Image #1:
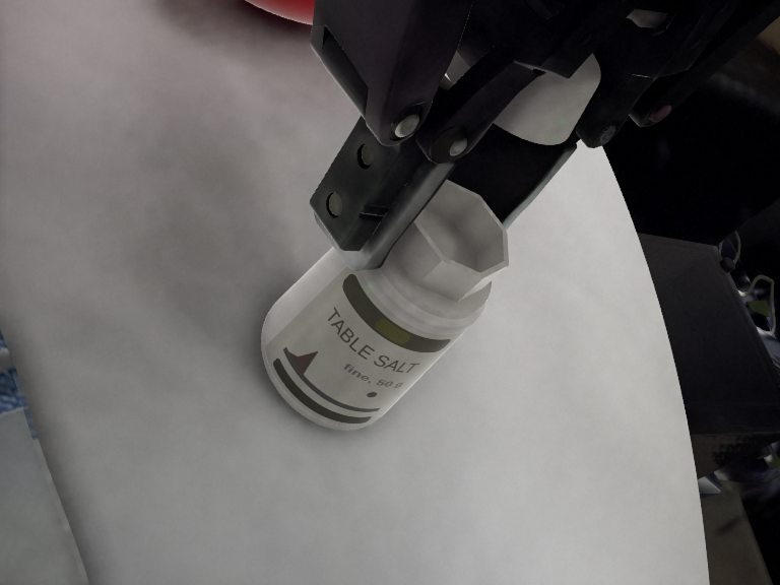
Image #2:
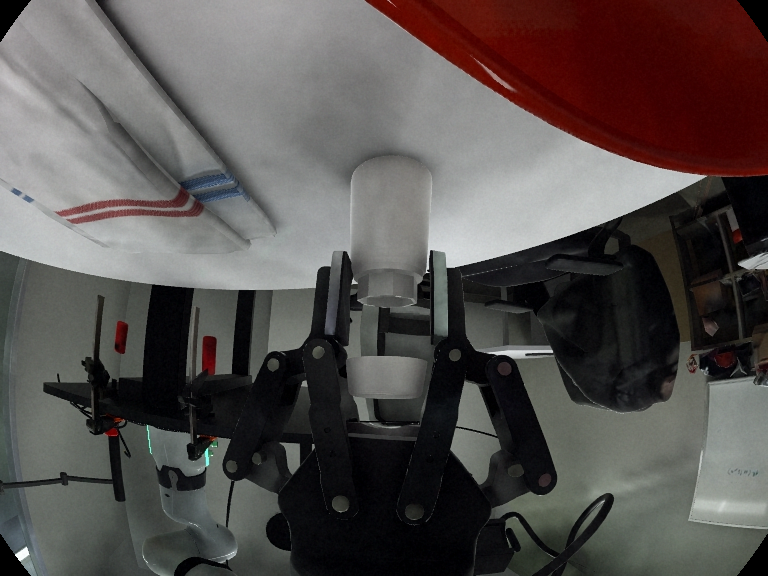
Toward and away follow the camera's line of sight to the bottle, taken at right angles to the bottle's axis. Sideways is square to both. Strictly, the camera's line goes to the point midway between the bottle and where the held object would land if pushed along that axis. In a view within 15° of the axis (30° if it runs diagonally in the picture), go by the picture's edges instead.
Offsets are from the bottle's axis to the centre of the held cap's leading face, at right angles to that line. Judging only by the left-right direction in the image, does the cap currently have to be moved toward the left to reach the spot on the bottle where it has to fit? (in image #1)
No
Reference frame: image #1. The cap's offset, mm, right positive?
-13.5 mm
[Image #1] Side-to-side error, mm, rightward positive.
-13.5 mm
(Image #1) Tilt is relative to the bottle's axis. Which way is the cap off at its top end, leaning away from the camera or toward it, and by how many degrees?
Away from the camera, 3°
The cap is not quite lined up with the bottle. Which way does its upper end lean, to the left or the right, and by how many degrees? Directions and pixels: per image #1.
To the left, 6°
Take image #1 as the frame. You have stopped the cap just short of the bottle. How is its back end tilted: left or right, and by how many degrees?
Left, 6°
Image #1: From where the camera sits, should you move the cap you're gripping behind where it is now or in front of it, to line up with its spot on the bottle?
In front
